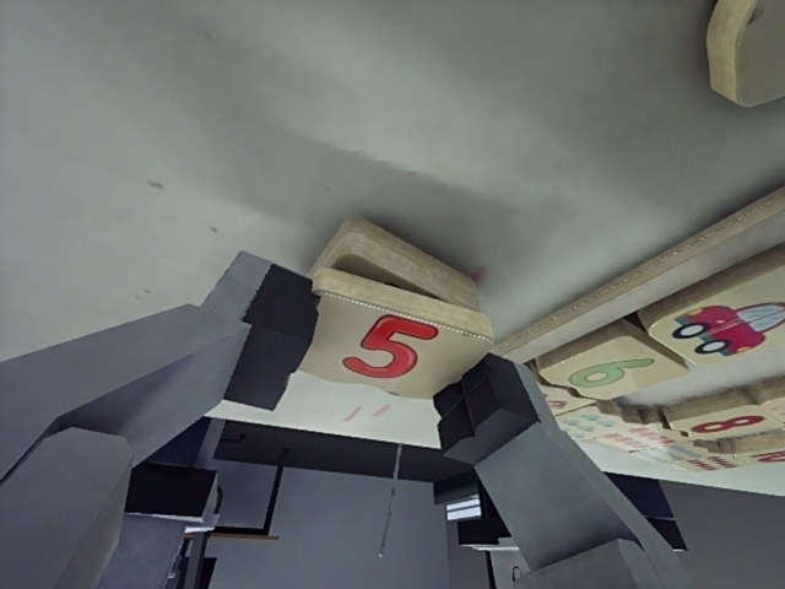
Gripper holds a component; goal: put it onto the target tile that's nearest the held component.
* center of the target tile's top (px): (385, 323)
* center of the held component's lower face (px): (386, 335)
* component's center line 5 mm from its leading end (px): (385, 354)
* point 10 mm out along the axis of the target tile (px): (382, 364)
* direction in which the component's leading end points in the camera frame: [0.05, -0.70, 0.71]
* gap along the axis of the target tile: 3 mm
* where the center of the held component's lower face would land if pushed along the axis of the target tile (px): (387, 323)
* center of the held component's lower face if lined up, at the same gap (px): (384, 334)
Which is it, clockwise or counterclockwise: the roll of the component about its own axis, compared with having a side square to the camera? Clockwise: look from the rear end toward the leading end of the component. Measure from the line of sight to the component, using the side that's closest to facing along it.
clockwise
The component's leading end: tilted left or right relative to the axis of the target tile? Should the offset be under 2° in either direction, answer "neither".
neither
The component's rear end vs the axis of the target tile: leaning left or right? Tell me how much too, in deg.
left, 1.1°
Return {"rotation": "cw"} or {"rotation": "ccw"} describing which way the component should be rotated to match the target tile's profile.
{"rotation": "cw"}
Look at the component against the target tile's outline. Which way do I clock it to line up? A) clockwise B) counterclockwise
A
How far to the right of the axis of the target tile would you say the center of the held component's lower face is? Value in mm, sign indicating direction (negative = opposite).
0
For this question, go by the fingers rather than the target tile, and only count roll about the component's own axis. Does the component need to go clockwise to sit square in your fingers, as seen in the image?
Yes
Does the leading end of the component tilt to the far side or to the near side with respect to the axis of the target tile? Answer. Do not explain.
far side
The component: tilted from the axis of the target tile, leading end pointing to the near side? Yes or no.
no
